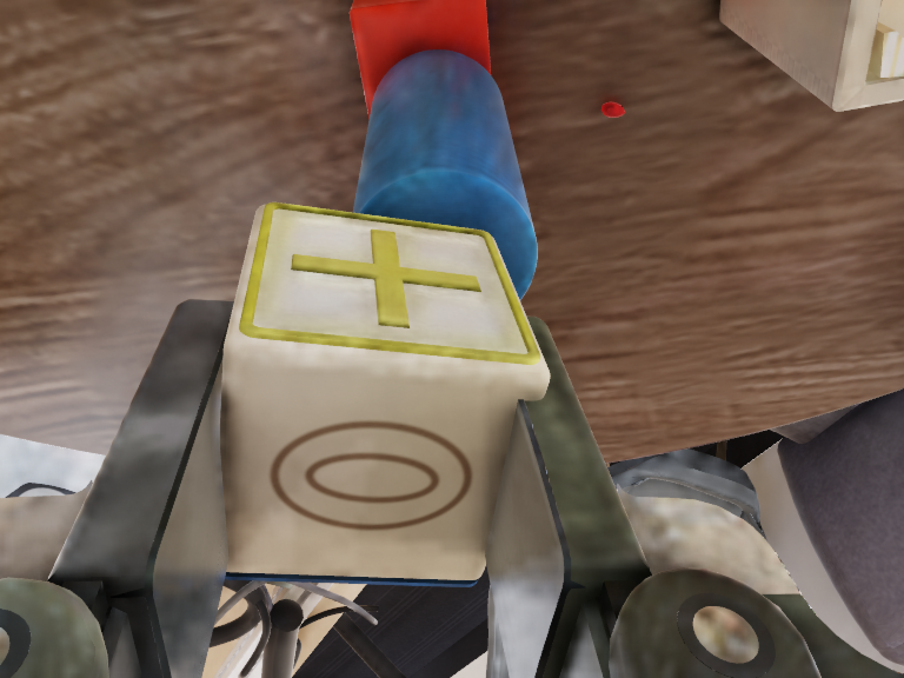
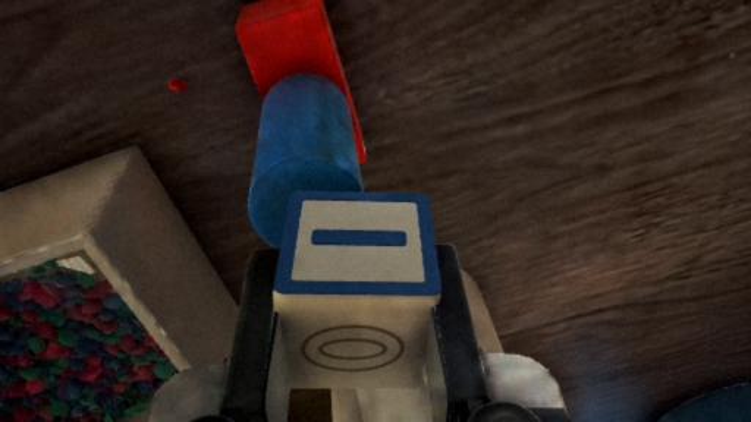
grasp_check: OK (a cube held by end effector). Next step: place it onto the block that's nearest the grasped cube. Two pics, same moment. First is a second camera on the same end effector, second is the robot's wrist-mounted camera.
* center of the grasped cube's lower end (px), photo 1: (363, 318)
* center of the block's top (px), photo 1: (442, 264)
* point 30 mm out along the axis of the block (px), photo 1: (447, 400)
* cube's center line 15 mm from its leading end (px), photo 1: (363, 384)
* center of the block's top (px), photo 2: (307, 210)
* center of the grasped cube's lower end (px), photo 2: (355, 243)
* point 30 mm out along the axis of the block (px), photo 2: (308, 288)
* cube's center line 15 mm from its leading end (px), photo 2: (356, 292)
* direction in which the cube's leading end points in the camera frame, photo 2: [-0.04, -0.64, 0.77]
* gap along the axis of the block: 1.54 cm
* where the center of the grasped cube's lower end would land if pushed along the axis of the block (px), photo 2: (351, 207)
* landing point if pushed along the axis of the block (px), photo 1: (370, 257)
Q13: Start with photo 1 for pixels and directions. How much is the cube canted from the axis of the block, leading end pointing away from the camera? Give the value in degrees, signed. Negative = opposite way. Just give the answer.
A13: 7
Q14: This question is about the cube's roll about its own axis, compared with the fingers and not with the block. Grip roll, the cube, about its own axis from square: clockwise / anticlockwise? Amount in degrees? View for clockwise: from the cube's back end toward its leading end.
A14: 5 degrees clockwise
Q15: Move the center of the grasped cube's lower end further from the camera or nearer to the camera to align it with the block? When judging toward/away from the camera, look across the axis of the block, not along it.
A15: further
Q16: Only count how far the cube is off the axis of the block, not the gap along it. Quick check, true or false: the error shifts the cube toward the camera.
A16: True
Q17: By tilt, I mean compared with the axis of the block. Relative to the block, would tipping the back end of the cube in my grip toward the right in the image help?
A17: No
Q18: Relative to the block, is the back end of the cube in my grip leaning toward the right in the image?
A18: Yes
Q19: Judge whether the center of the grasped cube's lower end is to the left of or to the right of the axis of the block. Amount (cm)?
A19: 1.09 cm left
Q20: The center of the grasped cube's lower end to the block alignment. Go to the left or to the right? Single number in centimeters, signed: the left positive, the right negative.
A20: -1.09
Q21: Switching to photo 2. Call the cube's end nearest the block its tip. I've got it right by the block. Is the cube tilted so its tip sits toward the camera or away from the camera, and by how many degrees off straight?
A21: Tip toward the camera, 7°
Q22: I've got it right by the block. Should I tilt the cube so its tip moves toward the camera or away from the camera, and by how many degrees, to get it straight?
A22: Tip away from the camera, 7°
